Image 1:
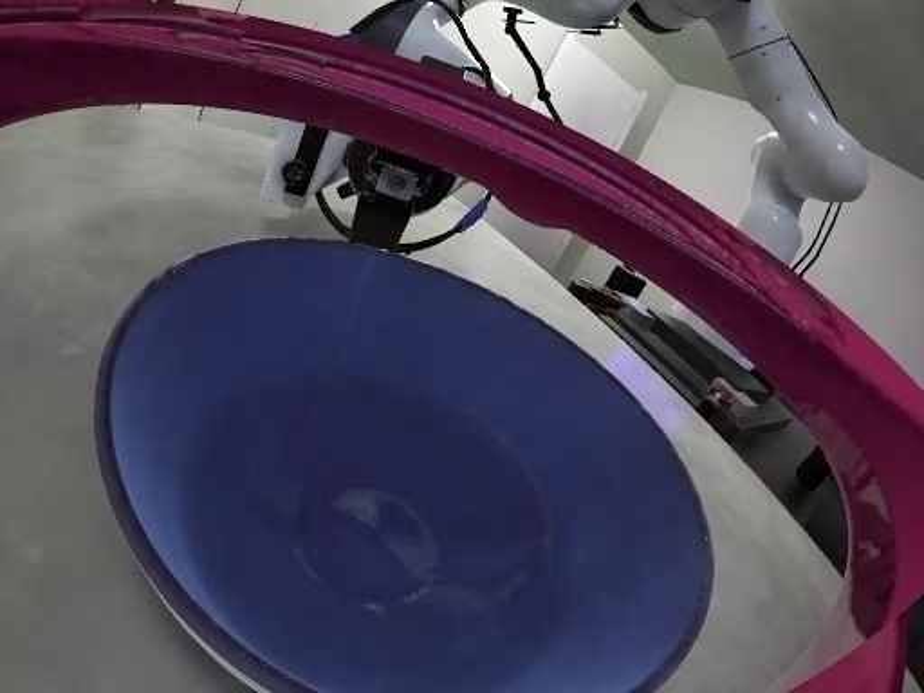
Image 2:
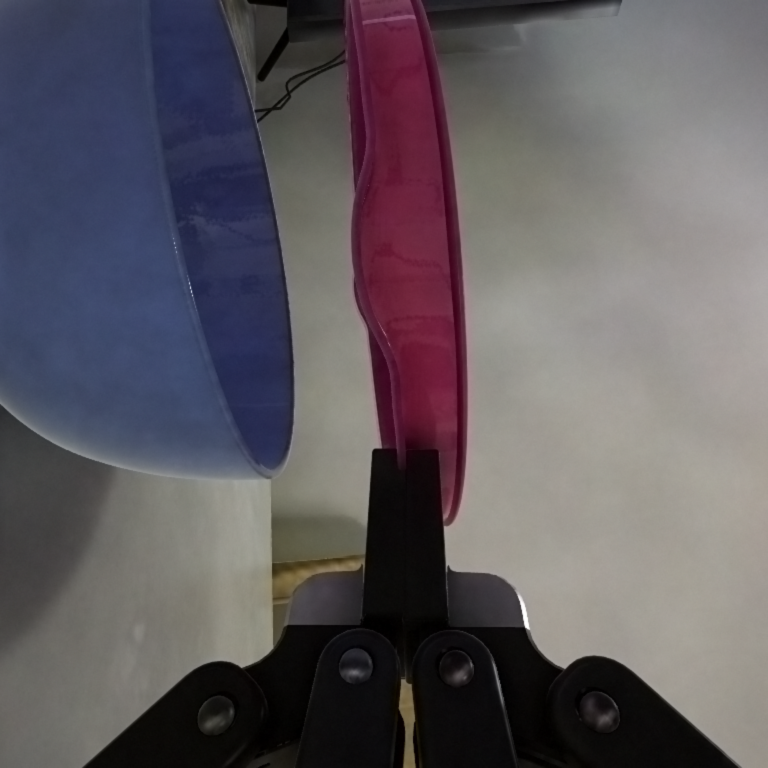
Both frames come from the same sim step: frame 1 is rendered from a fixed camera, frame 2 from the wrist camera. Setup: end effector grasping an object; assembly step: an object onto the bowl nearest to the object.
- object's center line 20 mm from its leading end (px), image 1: [469, 133]

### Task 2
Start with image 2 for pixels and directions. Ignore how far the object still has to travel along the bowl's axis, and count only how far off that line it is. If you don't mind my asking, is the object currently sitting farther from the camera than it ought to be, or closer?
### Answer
farther
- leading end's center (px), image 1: [426, 231]
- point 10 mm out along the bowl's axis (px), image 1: [481, 345]
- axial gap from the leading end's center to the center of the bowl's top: 28.8 mm
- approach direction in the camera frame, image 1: [-0.42, 0.80, 0.43]
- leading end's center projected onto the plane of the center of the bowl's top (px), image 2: [265, 295]
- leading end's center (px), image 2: [351, 284]
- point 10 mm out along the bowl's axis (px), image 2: [283, 230]
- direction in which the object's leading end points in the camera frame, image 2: [-0.99, 0.10, -0.04]
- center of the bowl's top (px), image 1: [462, 380]
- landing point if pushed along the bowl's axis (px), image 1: [375, 352]

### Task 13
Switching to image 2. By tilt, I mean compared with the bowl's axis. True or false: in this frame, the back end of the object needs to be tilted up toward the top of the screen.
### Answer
True

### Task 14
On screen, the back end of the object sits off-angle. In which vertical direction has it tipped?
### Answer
Down

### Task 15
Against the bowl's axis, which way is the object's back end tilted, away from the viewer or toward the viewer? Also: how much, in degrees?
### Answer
away, 0.4 degrees
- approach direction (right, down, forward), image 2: [-0.99, 0.13, -0.03]
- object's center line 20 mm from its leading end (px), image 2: [411, 278]
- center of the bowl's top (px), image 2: [250, 234]
